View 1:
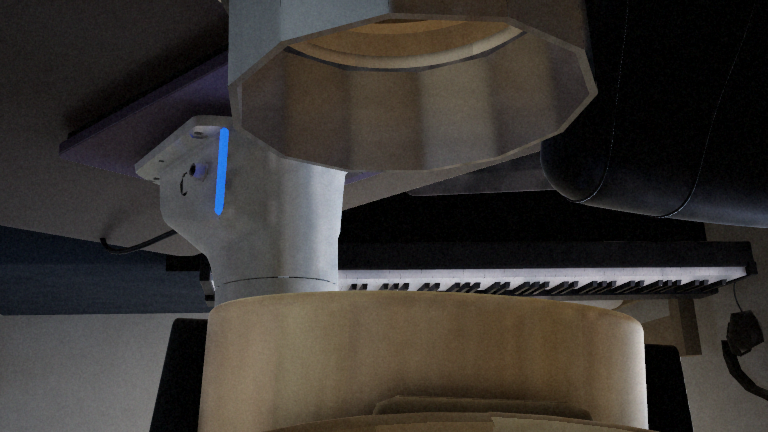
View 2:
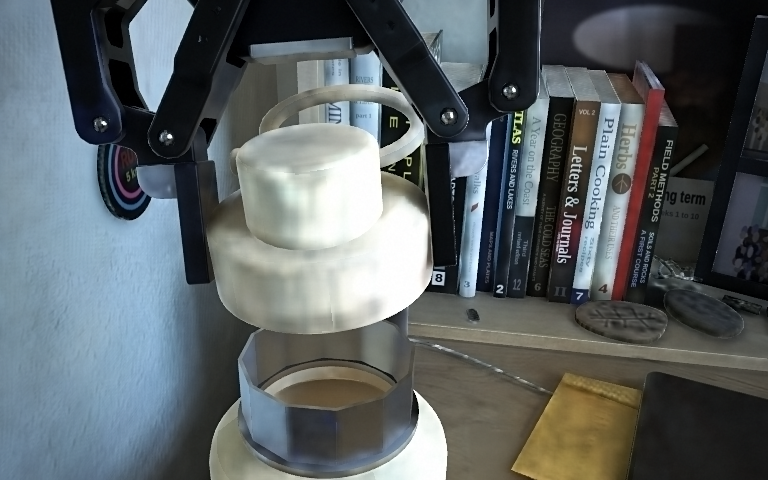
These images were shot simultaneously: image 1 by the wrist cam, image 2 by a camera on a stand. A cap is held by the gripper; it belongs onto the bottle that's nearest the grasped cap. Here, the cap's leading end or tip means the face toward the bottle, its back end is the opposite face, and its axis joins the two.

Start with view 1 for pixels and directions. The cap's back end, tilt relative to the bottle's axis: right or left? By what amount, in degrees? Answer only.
left, 4.6°
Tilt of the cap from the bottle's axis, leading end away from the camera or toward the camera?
toward
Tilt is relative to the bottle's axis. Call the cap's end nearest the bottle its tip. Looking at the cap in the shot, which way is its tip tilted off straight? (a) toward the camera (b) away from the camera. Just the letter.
a
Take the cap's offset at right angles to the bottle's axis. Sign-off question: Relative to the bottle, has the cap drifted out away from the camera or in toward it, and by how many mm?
Out away from the camera, 5.8 mm
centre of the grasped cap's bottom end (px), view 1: (422, 321)
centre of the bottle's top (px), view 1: (412, 110)
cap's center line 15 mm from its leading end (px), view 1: (420, 413)
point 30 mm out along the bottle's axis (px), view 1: (421, 279)
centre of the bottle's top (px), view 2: (328, 353)
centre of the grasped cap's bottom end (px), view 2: (326, 273)
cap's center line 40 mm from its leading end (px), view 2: (313, 159)
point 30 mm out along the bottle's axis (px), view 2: (327, 280)
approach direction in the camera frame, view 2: [-0.02, 0.90, 0.44]
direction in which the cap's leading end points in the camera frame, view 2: [0.06, 0.88, 0.47]
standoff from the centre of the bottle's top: 36.1 mm
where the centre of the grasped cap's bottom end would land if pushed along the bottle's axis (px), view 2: (328, 363)
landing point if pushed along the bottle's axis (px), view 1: (410, 123)
